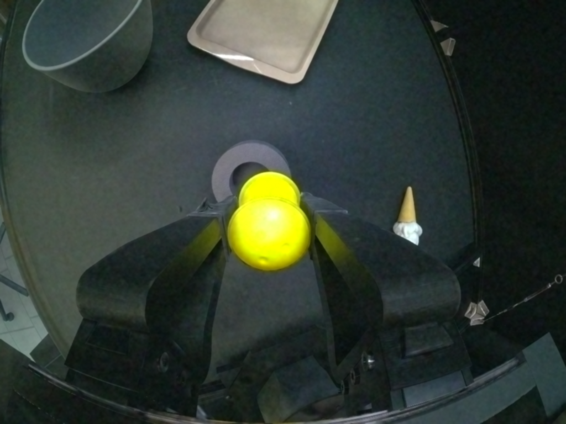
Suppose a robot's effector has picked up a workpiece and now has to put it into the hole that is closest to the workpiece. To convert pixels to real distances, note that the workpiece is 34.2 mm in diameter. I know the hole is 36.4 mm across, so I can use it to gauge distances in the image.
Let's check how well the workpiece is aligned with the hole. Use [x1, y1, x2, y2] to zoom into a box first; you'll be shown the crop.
[180, 120, 340, 280]
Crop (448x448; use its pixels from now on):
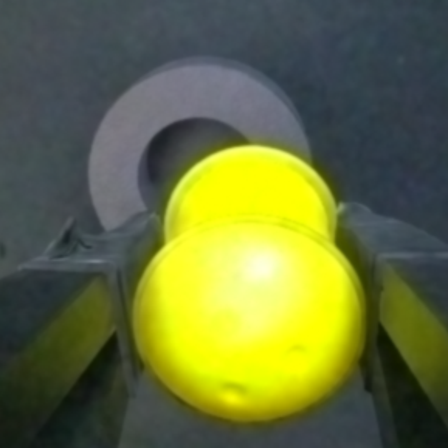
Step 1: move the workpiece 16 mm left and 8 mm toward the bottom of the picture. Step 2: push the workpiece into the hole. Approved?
Yes. It's already straight, so go ahead.
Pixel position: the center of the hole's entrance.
x=199, y=178
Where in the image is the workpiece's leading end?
x=251, y=230
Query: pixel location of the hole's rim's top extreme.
x=197, y=117
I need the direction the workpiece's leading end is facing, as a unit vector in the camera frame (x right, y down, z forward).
[-0.04, -0.37, 0.93]
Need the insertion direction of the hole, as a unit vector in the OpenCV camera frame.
[-0.05, -0.38, 0.92]
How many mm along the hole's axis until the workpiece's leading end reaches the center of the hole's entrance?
66 mm
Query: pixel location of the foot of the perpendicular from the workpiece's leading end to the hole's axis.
x=174, y=267
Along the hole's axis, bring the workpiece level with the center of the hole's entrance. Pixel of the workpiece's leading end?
x=252, y=152
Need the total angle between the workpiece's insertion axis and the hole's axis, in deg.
0.6
